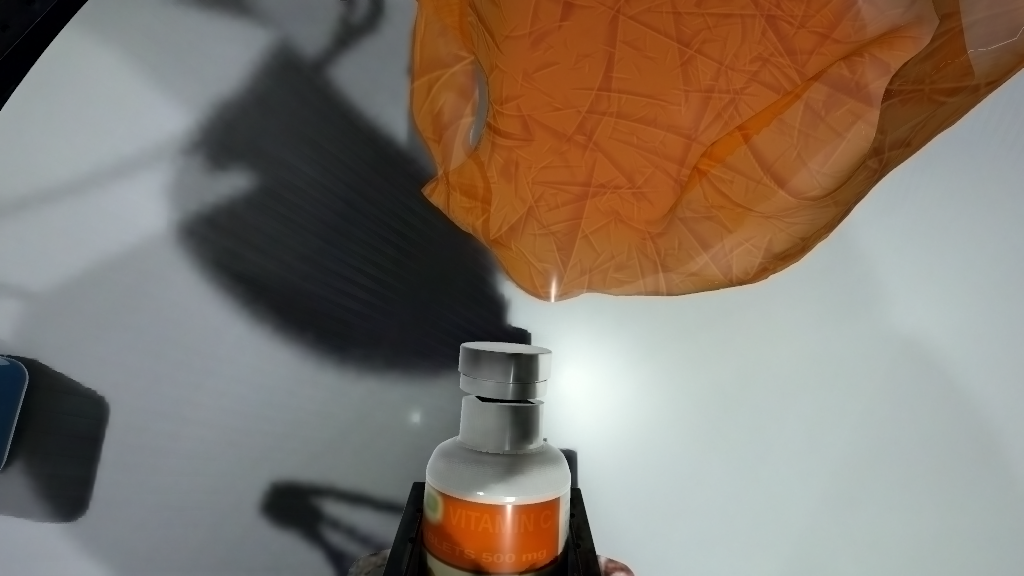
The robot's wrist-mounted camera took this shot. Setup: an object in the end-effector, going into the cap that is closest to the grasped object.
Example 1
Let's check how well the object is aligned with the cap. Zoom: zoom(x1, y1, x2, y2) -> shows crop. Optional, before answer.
zoom(380, 296, 660, 576)
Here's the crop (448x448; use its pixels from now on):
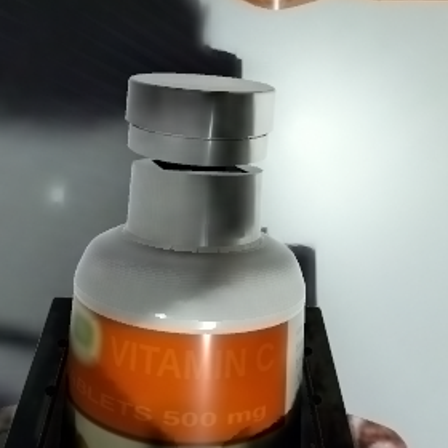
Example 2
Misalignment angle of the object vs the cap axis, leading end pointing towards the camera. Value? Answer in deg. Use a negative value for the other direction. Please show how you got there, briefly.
Leading end at x=197, y=165
50 mm back along its center line: x=183, y=389
If it were straight, that would be at x=182, y=372
The difference has a component of 19.0 px closer to the camera
At about 2.71 px/mm, that's 19.0 / 2.71 = 7.0 mm
Its rear end leans asin(7.0 / 50) = 8° that way, so its leading end points farther from the camera
Answer: -8
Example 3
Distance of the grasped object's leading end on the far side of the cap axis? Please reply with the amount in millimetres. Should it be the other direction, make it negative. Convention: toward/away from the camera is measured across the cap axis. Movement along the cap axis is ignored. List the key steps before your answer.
Leading end at x=197, y=165, cap at x=197, y=147
Gap along the axis ≈ 2.7 mm
Pushed straight in, it lands at x=198, y=154
Its miss has a component of 7.4 px closer to the camera
Scale that way ≈ 0.9 px/mm
Offset = 7.4 / 0.9 = 8.2 mm
Answer: -8.2
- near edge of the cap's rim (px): x=196, y=164
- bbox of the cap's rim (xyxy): [130, 133, 264, 165]
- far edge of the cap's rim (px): x=198, y=133
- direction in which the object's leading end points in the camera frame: [0.06, -0.98, 0.20]
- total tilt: 8°
